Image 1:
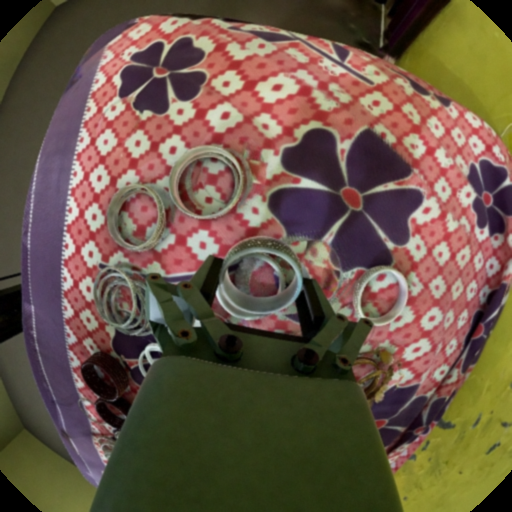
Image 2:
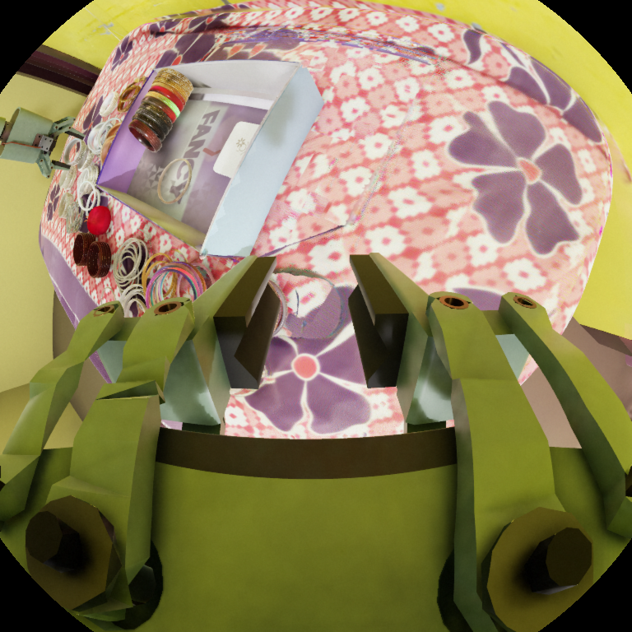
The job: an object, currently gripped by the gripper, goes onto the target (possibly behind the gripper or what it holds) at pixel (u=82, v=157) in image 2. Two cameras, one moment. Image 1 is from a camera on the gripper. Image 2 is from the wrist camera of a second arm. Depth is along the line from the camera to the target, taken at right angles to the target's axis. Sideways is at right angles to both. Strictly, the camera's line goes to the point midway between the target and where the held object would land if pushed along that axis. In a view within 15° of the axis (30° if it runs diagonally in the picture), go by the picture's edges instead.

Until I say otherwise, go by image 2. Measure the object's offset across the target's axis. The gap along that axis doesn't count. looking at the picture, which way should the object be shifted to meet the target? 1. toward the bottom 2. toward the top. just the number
1
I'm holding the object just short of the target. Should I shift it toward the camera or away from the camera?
I should shift it toward the camera.
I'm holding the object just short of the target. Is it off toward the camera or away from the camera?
It's off away from the camera.
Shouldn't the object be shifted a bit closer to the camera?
Yes
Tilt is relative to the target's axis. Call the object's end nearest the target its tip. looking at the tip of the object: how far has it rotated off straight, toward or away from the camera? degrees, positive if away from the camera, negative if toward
+23°
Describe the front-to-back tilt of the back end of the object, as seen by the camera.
Leaning toward the camera
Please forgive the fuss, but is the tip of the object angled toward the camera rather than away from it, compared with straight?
No
